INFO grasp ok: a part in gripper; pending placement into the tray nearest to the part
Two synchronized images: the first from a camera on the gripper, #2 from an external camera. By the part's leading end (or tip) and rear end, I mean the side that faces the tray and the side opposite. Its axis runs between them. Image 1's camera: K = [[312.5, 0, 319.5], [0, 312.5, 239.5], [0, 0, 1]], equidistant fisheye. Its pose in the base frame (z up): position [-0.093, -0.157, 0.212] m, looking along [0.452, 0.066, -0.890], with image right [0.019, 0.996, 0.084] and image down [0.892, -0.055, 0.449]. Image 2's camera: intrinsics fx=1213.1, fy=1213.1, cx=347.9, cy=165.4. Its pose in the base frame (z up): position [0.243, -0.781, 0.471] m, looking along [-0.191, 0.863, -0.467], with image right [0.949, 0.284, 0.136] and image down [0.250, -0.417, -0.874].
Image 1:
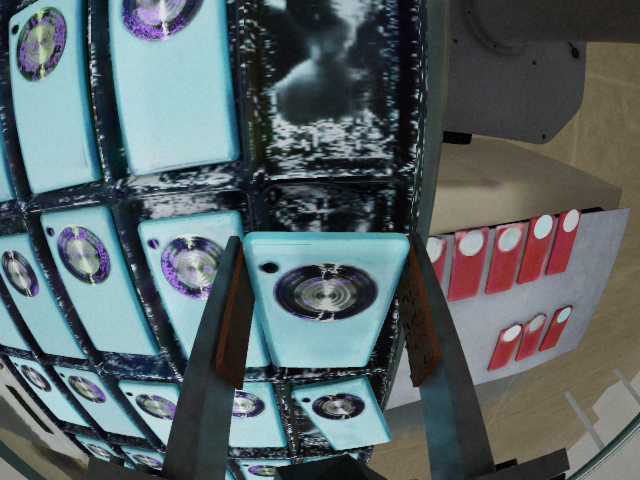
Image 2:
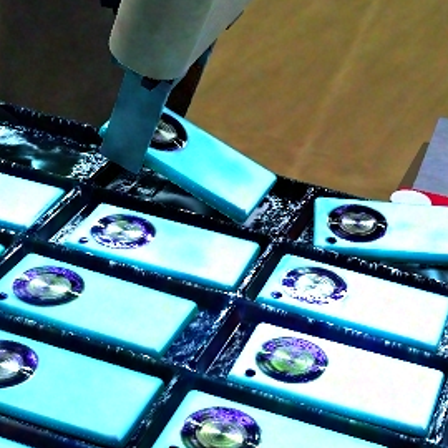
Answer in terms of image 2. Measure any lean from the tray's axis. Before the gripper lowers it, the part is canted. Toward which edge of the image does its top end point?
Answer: Right
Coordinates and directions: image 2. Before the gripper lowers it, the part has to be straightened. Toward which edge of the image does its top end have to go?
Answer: Left
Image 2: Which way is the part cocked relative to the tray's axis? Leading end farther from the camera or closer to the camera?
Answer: Farther
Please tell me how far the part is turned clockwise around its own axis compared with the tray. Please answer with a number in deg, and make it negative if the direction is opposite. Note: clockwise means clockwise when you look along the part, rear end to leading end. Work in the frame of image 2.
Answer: 1
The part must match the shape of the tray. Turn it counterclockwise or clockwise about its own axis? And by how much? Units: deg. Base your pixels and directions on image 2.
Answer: Counterclockwise, 1 degree
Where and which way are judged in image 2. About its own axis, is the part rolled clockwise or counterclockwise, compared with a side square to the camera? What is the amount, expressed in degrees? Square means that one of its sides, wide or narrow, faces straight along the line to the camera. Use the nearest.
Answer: Clockwise, 11 degrees
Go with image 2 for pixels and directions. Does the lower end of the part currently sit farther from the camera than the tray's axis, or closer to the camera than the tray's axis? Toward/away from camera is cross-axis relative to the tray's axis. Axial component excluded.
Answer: Closer
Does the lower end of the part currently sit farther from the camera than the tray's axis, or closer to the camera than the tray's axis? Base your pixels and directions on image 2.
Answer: Closer
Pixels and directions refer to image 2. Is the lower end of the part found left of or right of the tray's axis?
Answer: Left
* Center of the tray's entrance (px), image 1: (335, 299)
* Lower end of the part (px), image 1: (322, 314)
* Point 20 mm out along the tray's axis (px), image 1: (340, 324)
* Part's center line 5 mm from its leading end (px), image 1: (322, 323)
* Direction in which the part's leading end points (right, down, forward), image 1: [-0.01, -0.72, 0.70]
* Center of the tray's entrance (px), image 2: (202, 184)
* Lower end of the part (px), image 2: (188, 159)
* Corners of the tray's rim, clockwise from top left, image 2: (88, 182), (135, 139), (311, 186), (276, 235)
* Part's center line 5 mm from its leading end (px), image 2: (191, 154)
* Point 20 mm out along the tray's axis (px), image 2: (204, 157)
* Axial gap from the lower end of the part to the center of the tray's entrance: 20 mm
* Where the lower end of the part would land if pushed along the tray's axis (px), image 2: (186, 187)
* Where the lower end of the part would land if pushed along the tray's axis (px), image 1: (319, 288)
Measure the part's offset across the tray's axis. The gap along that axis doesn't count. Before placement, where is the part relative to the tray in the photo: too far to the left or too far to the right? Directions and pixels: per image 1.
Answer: It's too far to the left.
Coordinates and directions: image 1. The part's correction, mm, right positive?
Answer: 7 mm
